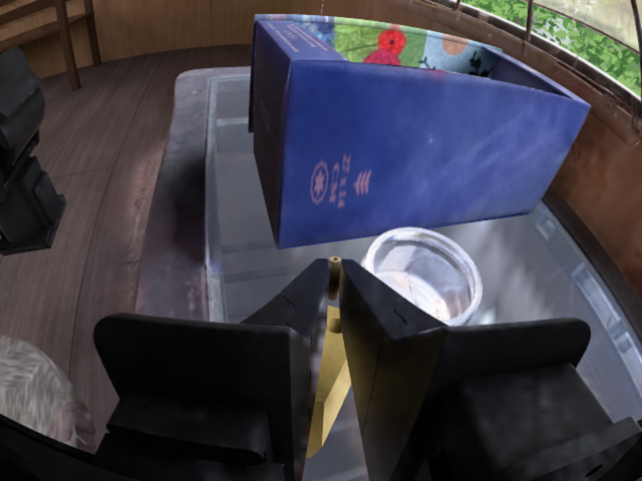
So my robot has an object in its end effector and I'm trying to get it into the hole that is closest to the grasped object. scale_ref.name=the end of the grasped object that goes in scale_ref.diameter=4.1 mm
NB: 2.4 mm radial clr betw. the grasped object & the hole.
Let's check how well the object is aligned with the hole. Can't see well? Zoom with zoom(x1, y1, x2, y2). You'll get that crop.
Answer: zoom(260, 250, 400, 390)
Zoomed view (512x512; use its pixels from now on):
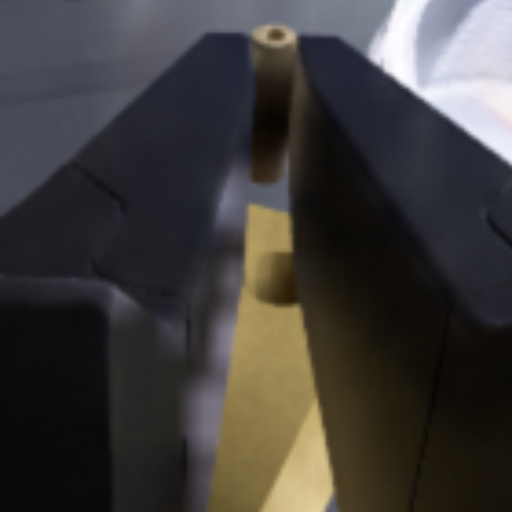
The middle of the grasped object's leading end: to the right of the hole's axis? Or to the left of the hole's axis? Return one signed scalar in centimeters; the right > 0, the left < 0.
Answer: -0.25
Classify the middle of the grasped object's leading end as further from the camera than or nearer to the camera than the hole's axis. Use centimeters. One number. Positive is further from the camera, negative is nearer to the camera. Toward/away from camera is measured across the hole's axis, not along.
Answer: -0.58
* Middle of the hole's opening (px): (282, 278)
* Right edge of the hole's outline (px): (325, 280)
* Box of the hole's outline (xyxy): [241, 251, 324, 306]
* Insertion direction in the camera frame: [-0.02, 0.90, 0.45]
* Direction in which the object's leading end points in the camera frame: [-0.04, 0.89, 0.46]
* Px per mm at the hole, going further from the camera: 6.0
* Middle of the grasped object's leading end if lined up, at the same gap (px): (292, 141)
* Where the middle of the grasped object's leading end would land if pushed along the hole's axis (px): (257, 312)
